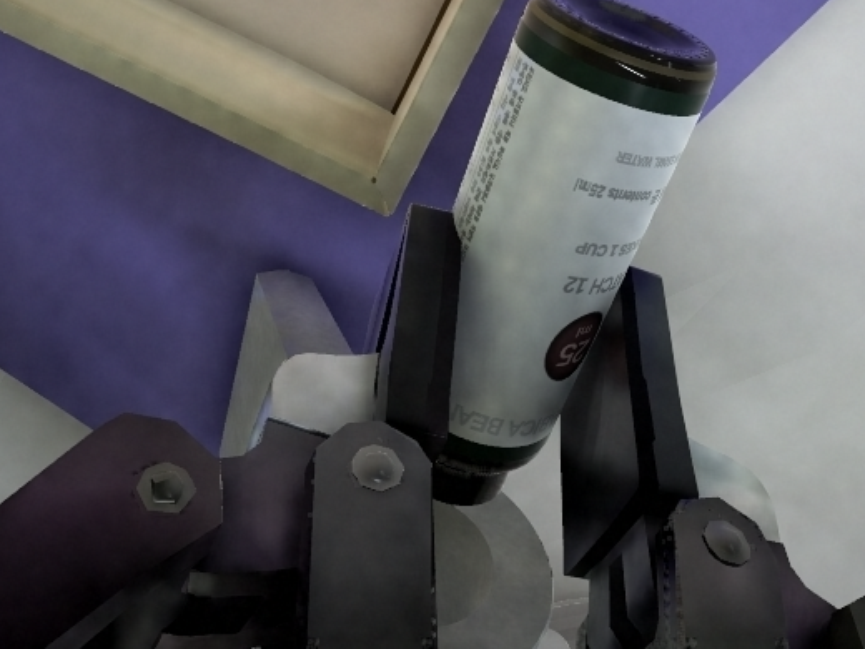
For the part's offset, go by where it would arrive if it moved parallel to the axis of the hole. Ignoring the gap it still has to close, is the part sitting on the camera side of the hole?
Yes
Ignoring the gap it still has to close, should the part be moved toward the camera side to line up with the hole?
No
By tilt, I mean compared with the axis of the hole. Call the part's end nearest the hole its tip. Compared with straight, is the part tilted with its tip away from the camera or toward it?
It's tilted with its tip toward the camera.
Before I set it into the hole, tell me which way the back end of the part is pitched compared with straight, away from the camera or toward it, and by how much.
Away from the camera by 3.2°
